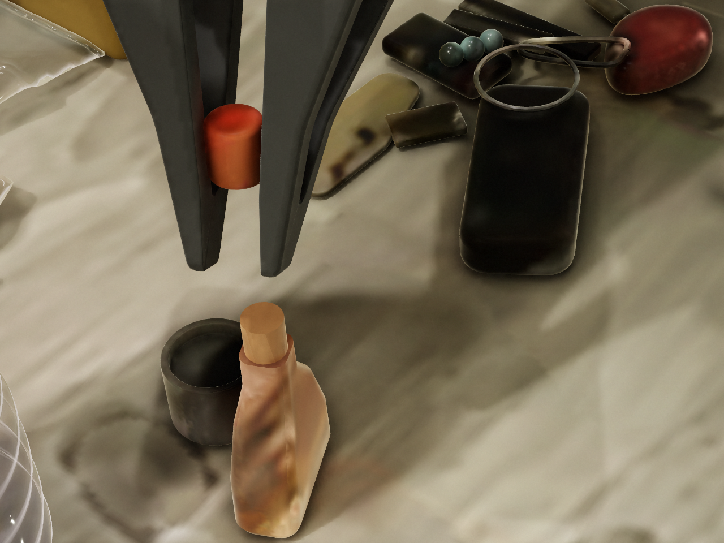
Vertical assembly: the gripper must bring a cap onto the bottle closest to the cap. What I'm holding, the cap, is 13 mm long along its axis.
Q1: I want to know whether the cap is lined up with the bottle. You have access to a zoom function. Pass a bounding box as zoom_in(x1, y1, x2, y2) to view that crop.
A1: zoom_in(110, 30, 460, 380)
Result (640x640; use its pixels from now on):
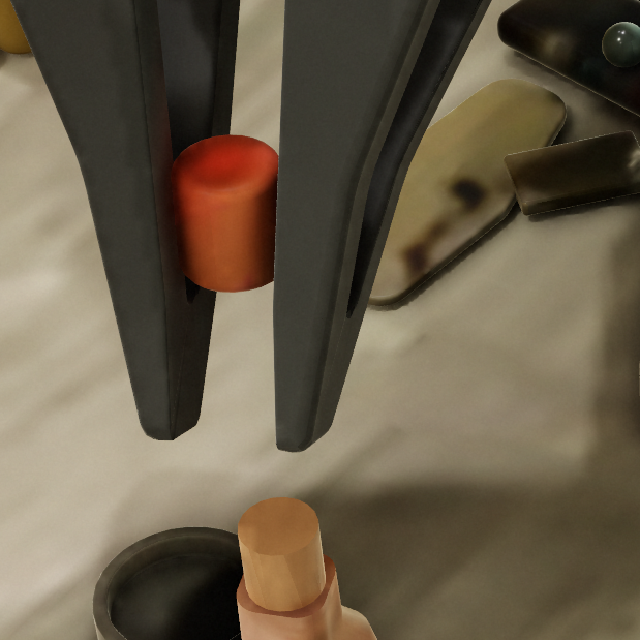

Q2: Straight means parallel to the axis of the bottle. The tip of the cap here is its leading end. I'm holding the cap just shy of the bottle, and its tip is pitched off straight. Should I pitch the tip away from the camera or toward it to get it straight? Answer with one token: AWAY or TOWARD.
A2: AWAY

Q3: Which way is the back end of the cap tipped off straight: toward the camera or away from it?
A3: The back end is tipped away from the camera.

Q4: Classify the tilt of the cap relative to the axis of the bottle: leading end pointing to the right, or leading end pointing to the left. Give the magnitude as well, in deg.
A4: left, 1°

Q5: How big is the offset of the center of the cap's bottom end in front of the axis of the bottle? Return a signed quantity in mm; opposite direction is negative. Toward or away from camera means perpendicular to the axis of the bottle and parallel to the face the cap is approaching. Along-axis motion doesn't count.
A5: -9.5

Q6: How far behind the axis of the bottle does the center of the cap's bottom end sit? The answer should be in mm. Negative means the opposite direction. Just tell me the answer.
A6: +9.5
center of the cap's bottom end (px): [236, 262]
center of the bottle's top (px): [278, 526]
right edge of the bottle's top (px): [318, 520]
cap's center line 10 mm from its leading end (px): [228, 187]
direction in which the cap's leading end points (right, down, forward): [0.04, 0.76, 0.65]
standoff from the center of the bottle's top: 32.0 mm
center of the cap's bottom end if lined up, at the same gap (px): [249, 319]
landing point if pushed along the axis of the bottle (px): [266, 469]
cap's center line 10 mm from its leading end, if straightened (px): [226, 192]
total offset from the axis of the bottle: 9.5 mm
